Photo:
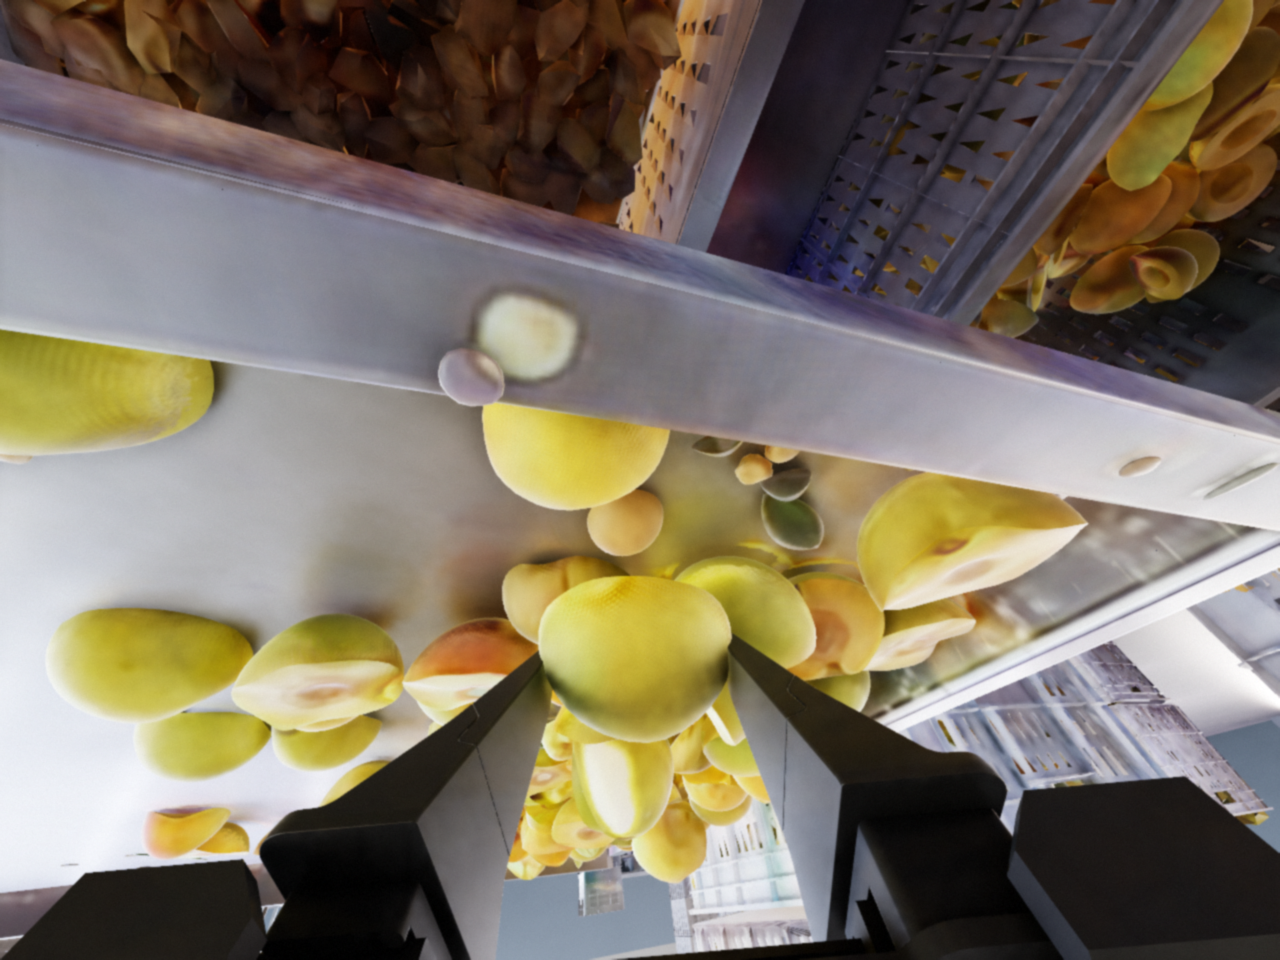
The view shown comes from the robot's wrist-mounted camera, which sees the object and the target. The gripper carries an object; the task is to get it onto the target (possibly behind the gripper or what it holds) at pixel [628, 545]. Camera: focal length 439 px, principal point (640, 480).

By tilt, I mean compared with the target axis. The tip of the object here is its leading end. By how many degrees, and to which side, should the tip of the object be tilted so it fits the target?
3° to the left

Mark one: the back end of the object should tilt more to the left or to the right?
right

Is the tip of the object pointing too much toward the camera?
No

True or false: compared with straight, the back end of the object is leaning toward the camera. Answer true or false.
true

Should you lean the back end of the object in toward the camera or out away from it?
away

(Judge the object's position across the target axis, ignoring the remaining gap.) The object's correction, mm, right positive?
1.9 mm

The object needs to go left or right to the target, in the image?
Right

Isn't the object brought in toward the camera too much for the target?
No

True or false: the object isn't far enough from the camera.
False

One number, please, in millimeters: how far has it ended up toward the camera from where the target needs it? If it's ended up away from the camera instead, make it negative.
-6.8 mm
